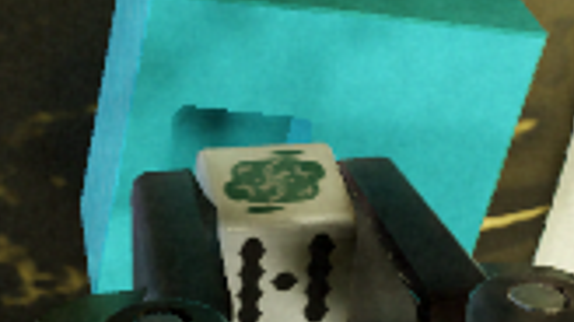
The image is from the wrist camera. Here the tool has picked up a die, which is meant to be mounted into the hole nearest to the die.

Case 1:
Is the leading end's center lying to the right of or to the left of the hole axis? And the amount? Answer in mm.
Right, 2 mm
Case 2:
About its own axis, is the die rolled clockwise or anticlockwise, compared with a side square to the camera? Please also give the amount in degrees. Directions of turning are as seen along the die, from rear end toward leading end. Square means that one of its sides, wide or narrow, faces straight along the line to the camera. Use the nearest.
Clockwise, 18.0 degrees
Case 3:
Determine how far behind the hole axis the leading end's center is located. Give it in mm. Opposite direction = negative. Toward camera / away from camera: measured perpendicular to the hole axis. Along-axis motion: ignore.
-3
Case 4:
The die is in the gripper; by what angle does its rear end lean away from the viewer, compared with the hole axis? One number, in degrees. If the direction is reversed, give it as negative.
+3.2
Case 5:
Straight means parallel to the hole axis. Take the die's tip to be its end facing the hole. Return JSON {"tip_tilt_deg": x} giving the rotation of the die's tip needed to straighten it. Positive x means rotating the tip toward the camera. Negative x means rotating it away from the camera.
{"tip_tilt_deg": -3.2}
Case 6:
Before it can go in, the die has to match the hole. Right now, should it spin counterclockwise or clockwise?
clockwise
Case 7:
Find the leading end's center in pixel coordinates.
(259, 197)
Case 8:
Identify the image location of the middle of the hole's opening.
(232, 173)
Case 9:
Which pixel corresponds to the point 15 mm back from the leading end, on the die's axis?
(284, 274)
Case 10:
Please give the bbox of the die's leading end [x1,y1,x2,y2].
[190, 137, 331, 255]
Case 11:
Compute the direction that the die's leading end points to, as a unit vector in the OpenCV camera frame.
[-0.09, -0.56, 0.82]
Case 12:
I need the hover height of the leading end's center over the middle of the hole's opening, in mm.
11 mm
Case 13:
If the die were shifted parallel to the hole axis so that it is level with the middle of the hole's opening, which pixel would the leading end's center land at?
(244, 151)
